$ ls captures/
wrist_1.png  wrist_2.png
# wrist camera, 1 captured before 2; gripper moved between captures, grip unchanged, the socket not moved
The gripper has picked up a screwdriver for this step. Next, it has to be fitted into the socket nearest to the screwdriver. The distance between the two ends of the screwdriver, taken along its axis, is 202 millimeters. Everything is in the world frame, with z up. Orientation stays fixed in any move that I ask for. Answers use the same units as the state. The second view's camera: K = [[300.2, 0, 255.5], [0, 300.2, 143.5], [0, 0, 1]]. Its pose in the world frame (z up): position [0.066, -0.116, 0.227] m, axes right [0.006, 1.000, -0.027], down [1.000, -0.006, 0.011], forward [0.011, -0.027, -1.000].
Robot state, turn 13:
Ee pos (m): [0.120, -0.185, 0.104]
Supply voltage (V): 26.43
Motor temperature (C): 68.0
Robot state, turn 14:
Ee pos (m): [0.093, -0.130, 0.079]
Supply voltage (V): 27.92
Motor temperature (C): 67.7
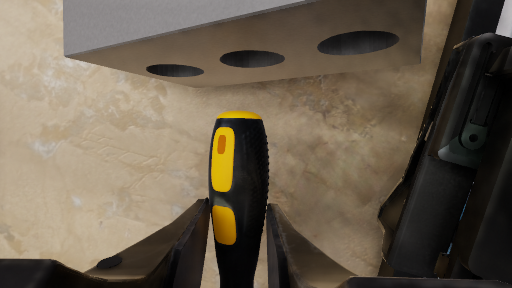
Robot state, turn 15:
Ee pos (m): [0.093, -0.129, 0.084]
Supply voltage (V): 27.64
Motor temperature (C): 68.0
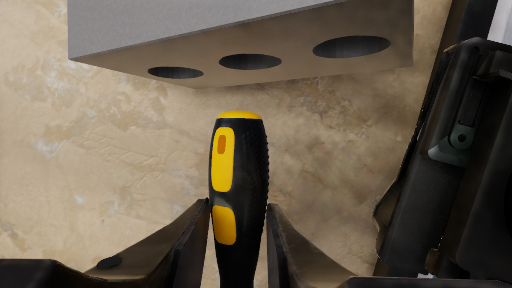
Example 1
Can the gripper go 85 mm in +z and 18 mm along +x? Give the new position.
[0.111, -0.129, 0.169]

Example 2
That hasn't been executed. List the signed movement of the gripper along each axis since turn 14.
[0.000, 0.001, 0.005]
